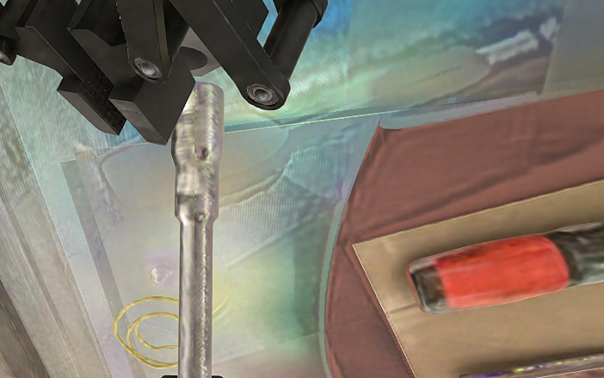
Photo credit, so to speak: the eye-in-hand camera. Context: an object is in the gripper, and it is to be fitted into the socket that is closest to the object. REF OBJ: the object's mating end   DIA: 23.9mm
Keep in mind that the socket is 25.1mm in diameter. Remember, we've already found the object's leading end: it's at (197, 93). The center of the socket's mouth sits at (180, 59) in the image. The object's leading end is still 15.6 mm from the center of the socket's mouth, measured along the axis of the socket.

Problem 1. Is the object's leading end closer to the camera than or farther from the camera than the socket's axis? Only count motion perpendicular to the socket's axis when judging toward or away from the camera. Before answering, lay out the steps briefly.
Leading end at (197, 93), socket at (180, 59)
Gap along the axis ≈ 15.6 mm
Pushed straight in, it lands at (200, 58)
Its miss has a component of 2.1 px closer to the camera
Scale that way ≈ 0.96 px/mm
Offset = 2.1 / 0.96 = 2.2 mm
Answer: Closer

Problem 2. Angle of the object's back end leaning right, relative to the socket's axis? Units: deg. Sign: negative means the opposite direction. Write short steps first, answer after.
Leading end at (197, 93)
50 mm back along its center line: (196, 202)
If it were straight, that would be at (189, 203)
The difference has a component of 6.5 px right
At about 2.19 px/mm, that's 6.5 / 2.19 = 3.0 mm
Its back end leans asin(3.0 / 50) = 3° that way, so its leading end points left
Answer: 3

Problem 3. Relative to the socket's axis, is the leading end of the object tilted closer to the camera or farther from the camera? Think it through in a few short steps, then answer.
If it were straight, the object would be seen about 71° from end-on
It's seen about 65° from end-on
Its back end leans 71 - 65 = 6° closer to the camera, so its leading end points farther from the camera
Answer: Farther

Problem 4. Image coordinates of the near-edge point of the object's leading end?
(199, 80)

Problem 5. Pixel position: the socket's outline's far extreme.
(180, 70)
